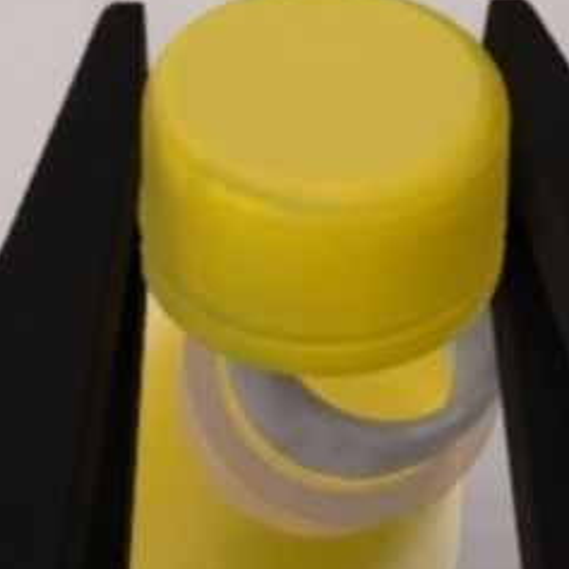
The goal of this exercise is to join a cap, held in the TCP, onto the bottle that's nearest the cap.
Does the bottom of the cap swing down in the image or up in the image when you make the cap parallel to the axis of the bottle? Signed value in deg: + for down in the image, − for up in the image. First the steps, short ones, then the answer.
Bottom at [321, 244]
10 mm back along its center line: [324, 154]
If it were straight, that would be at [346, 201]
The difference has a component of 51.2 px up in the image
At about 11.49 px/mm, that's 51.2 / 11.49 = 4.5 mm
Its back end leans asin(4.5 / 10) = 27° that way, so its bottom points down in the image
=> -27

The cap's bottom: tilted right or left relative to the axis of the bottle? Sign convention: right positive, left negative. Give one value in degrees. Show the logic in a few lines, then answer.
Bottom at [321, 244]
10 mm back along its center line: [324, 154]
If it were straight, that would be at [346, 201]
The difference has a component of 19.5 px left
At about 11.95 px/mm, that's 19.5 / 11.95 = 1.6 mm
Its back end leans asin(1.6 / 10) = 9° that way, so its bottom points right
=> 9

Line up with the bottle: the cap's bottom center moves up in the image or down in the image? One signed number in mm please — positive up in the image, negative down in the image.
-0.3
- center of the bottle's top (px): [383, 301]
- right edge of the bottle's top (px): [517, 311]
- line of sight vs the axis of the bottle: 23 degrees
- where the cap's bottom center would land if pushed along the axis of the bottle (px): [294, 290]
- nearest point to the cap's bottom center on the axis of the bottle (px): [415, 256]
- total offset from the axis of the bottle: 8.4 mm
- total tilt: 28 degrees
